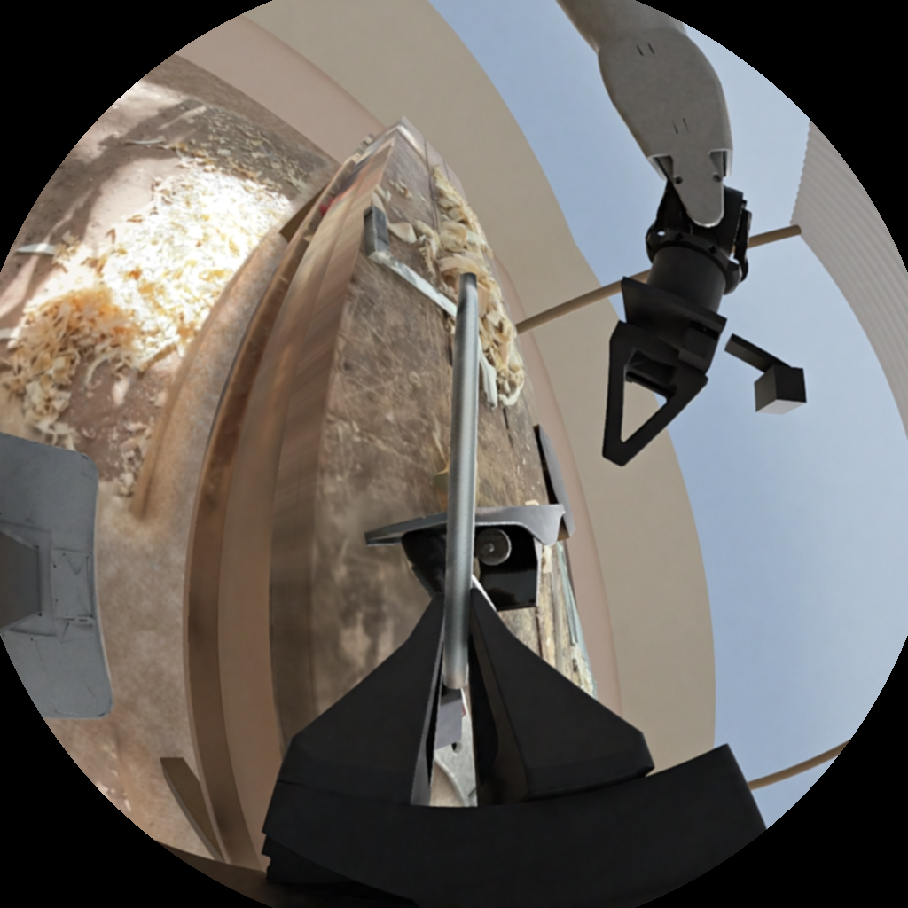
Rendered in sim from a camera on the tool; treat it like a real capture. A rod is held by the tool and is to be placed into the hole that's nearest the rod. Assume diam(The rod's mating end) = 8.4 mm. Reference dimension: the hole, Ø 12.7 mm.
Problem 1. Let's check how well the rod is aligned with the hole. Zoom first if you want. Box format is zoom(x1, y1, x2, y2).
zoom(410, 610, 560, 760)
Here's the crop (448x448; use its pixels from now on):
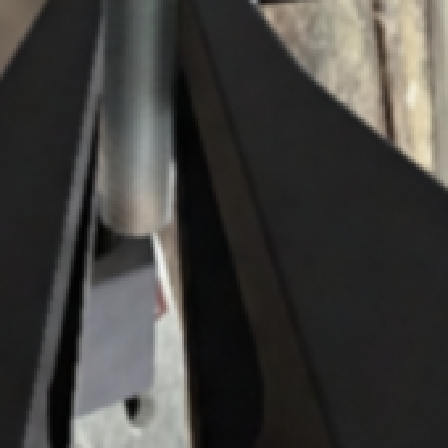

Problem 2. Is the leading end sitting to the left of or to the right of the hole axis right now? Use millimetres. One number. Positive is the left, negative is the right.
-8.6

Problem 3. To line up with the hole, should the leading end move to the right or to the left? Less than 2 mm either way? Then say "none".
left

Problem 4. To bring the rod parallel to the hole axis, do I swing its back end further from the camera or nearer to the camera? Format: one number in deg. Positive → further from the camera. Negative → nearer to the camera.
0

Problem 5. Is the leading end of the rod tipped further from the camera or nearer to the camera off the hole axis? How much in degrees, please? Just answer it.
0°

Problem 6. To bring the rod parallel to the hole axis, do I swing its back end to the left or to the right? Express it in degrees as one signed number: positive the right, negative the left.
-1

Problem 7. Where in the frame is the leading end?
(135, 220)

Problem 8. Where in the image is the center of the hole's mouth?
(63, 233)

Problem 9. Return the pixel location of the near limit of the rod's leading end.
(136, 240)

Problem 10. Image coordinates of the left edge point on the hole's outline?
(11, 231)

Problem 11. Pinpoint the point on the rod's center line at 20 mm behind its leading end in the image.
(141, 83)

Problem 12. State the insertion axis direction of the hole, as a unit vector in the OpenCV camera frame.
[-0.02, 1.00, -0.06]

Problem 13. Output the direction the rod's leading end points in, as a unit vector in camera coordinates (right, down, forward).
[-0.03, 1.00, -0.06]

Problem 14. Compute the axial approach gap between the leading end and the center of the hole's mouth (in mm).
3.7

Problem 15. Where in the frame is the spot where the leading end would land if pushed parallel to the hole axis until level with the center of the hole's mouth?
(134, 243)

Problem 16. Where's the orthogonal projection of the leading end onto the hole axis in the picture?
(63, 210)

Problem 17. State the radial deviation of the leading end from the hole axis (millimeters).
8.8
